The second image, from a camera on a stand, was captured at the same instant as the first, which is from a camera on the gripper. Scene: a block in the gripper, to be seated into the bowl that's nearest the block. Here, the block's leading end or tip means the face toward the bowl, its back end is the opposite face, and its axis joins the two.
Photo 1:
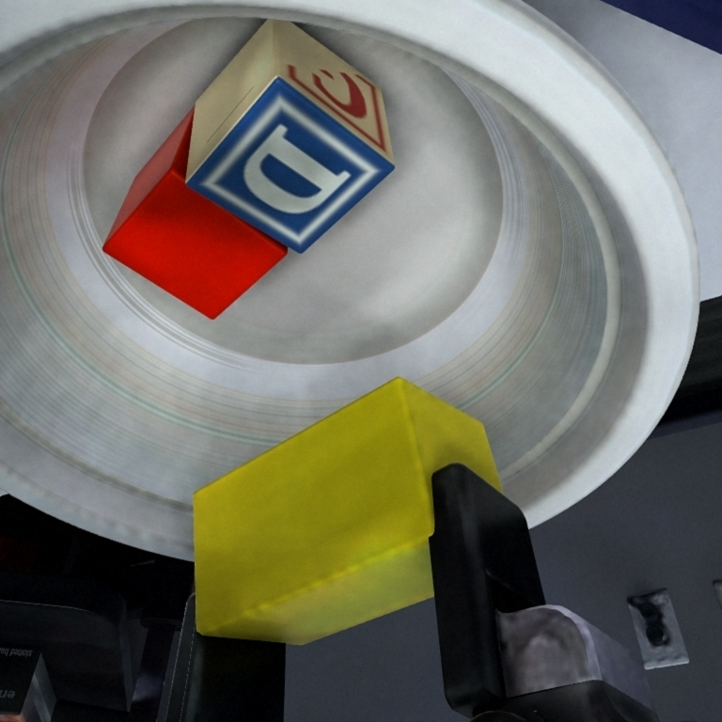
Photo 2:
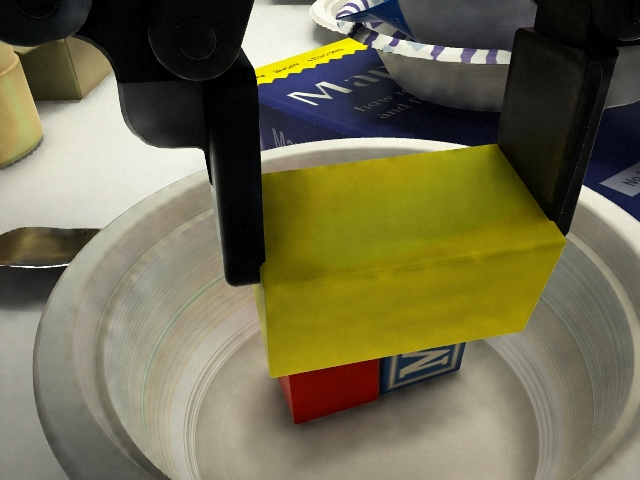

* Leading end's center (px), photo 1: (334, 457)
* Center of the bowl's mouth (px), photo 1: (269, 386)
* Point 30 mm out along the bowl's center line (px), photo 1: (248, 522)
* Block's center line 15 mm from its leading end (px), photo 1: (345, 527)
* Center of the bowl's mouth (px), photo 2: (358, 270)
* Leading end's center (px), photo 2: (381, 300)
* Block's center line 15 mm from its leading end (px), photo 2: (389, 255)
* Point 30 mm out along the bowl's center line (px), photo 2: (355, 164)
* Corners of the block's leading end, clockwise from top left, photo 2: (249, 269), (471, 235), (524, 332), (270, 380)
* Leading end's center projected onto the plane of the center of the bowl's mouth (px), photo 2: (381, 320)
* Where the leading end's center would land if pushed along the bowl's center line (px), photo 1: (336, 434)
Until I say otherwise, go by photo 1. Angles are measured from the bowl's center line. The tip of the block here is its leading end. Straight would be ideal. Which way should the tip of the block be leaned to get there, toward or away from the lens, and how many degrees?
Away from the lens, 8°
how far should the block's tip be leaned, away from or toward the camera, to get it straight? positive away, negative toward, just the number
+8°
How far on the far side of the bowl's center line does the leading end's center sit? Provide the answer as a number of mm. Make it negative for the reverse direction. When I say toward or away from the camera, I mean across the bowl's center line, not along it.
13
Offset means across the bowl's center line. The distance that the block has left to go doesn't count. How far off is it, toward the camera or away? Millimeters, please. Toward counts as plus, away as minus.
-13 mm
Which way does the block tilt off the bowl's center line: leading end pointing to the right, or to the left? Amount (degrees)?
11° left
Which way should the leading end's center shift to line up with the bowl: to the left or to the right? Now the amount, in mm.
14 mm left
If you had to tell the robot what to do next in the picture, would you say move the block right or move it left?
I'd say move it left.
